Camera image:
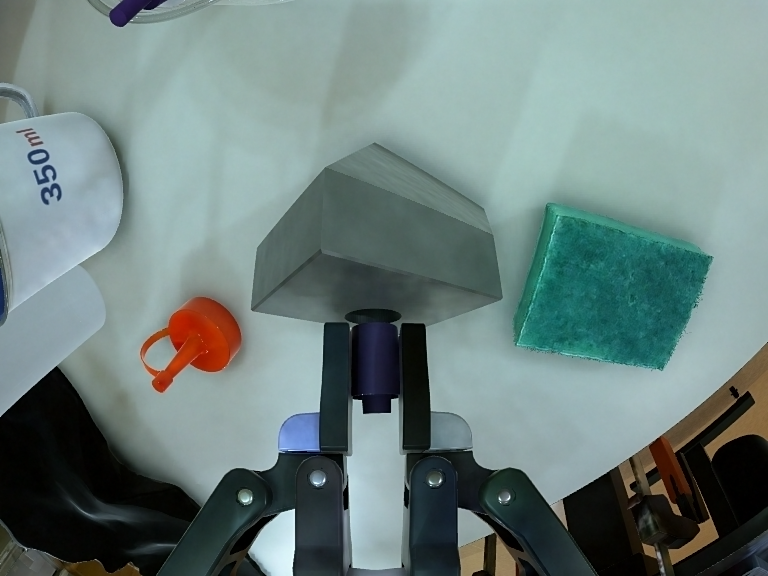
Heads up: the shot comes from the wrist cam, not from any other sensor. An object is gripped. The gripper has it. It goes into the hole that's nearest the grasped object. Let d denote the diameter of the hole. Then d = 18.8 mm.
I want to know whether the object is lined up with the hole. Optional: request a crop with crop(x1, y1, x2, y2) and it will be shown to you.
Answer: crop(280, 250, 450, 420)
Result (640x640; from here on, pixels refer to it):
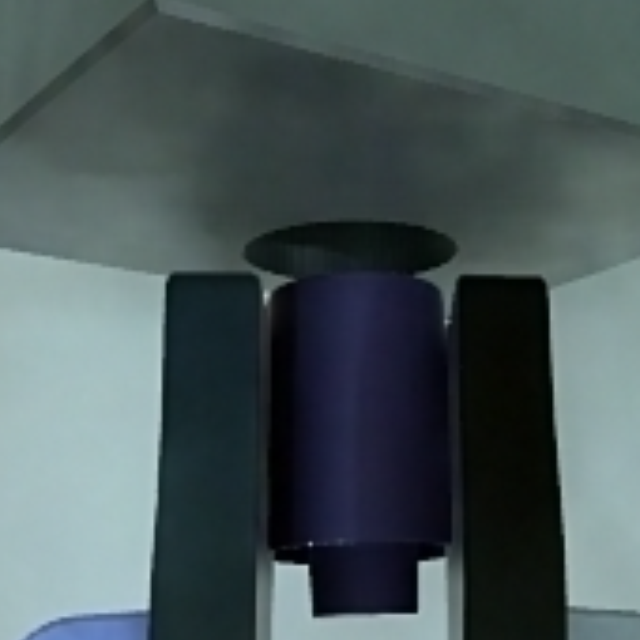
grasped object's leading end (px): (355, 295)
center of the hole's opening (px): (350, 253)
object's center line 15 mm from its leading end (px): (360, 463)
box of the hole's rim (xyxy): [242, 220, 457, 281]
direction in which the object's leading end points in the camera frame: [-0.04, -0.93, 0.37]
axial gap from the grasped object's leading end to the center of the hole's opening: 3 mm
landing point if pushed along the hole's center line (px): (354, 260)
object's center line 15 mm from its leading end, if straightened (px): (359, 464)

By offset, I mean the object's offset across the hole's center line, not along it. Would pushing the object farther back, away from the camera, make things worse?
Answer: Yes

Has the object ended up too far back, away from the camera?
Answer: Yes
